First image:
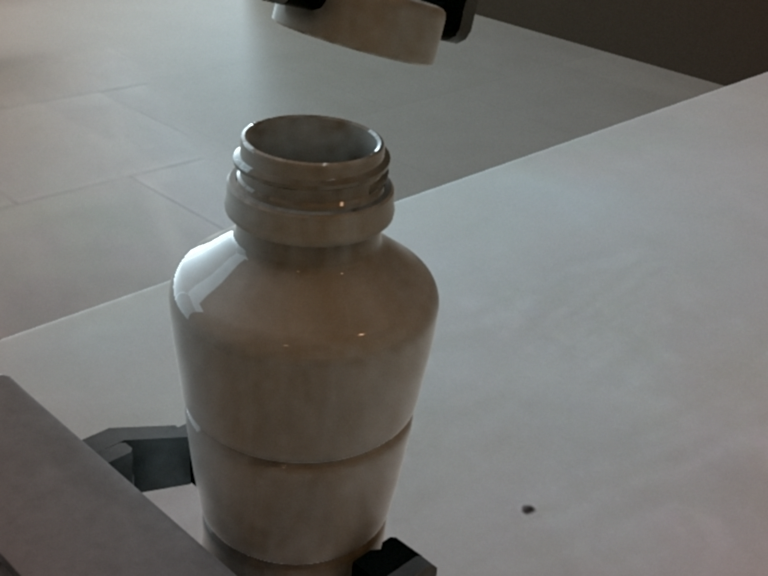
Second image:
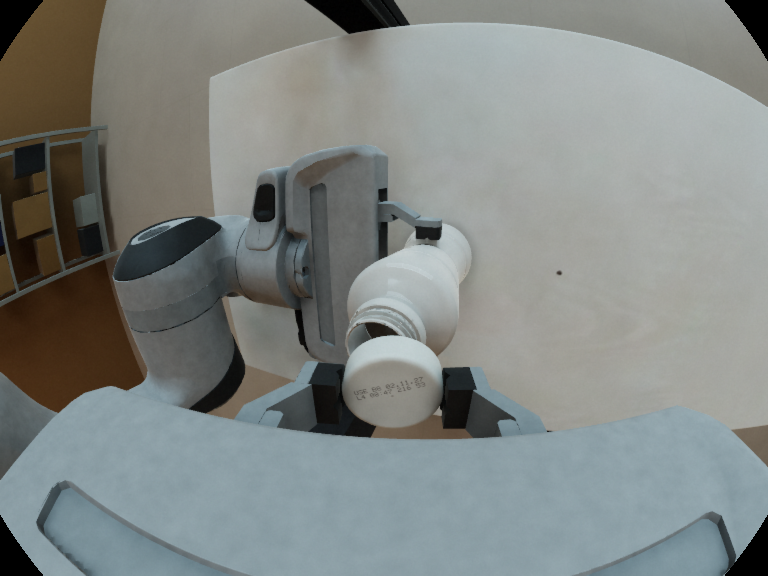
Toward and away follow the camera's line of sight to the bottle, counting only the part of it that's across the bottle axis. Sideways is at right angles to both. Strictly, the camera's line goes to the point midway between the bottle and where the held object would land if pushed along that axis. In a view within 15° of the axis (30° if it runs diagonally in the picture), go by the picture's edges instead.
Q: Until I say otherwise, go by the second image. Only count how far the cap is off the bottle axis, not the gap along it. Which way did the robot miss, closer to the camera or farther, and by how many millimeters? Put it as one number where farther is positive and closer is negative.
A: -9.0 mm
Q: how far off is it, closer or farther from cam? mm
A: closer, 9.0 mm
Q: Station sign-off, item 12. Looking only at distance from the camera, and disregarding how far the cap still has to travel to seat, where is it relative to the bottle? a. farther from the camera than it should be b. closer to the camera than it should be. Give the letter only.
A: b
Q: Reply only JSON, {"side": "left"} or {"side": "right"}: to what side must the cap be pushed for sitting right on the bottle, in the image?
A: {"side": "left"}
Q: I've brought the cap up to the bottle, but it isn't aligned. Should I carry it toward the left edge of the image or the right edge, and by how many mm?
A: The left edge, 11.7 mm
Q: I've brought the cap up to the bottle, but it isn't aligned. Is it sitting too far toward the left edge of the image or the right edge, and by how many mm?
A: The right edge, 11.7 mm
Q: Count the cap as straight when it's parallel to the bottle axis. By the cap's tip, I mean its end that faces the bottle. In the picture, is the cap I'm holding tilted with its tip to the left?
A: Yes
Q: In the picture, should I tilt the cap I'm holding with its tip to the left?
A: No
